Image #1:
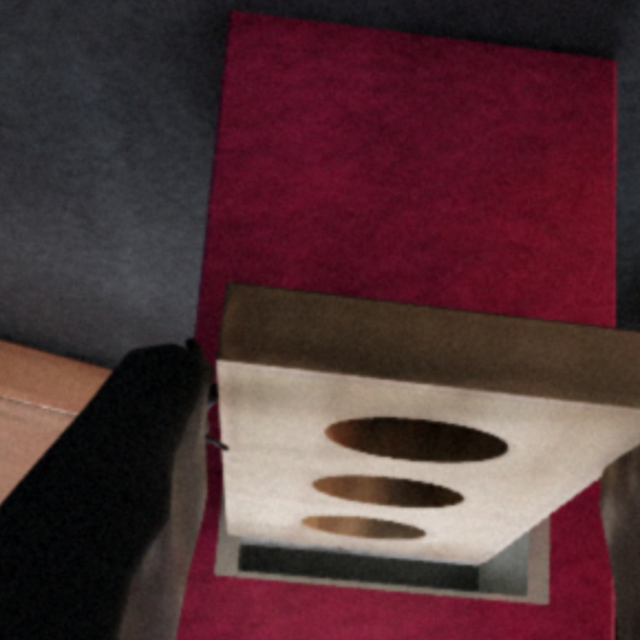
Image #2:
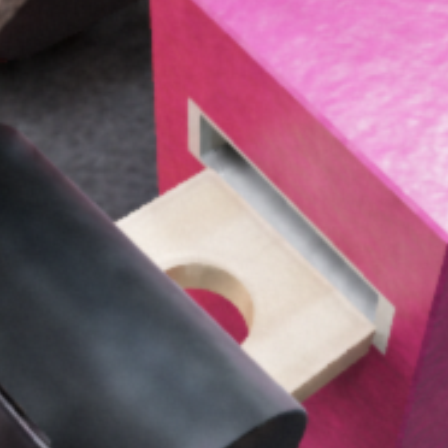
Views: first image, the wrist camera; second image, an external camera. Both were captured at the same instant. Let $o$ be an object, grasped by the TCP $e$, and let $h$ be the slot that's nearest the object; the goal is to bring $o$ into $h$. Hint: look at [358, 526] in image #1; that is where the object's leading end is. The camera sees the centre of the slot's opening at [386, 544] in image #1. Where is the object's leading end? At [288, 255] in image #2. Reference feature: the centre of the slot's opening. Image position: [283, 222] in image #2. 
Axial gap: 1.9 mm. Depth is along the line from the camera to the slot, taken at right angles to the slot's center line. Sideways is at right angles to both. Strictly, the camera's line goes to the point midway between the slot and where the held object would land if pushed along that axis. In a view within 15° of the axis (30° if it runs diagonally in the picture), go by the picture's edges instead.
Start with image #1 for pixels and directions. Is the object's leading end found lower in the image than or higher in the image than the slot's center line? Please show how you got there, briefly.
Leading end at [358, 526], slot at [386, 544]
Gap along the axis ≈ 1.9 mm
Pushed straight in, it lands at [356, 530]
Its miss has a component of 12.7 px toward the top of the picture
Scale that way ≈ 8.74 px/mm
Offset = 12.7 / 8.74 = 1.5 mm
Answer: higher
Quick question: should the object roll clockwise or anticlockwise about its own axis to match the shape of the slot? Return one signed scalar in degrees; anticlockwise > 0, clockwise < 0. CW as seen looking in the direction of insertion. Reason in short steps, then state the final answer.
Across its leading end, its midline runs from [229, 511] to [485, 540]
Matched to the slot, that would run from [229, 515] to [486, 537]
So it's rolled about 2° clockwise
Answer: 2
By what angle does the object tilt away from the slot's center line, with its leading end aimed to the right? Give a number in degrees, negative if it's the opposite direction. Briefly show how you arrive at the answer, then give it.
Leading end at [358, 526]
50 mm back along its center line: [415, 420]
If it were straight, that would be at [448, 369]
The difference has a component of 33.6 px to the left
At about 13.18 px/mm, that's 33.6 / 13.18 = 2.5 mm
Its tail end leans asin(2.5 / 50) = 3° that way, so its leading end points to the right
Answer: 3
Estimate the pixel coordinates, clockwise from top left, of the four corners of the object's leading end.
[232, 488], [487, 518], [484, 563], [226, 534]
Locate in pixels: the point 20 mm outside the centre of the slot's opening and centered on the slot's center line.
[417, 498]
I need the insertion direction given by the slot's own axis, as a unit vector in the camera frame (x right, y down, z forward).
[-0.12, 0.30, 0.95]
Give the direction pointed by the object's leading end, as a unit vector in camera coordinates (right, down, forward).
[-0.07, 0.22, 0.97]
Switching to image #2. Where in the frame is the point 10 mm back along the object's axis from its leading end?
[223, 299]
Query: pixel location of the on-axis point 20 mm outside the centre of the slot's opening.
[143, 312]
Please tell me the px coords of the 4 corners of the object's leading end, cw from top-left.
[212, 165], [377, 328], [369, 352], [208, 191]
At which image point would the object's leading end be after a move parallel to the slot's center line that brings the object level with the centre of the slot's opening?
[301, 247]
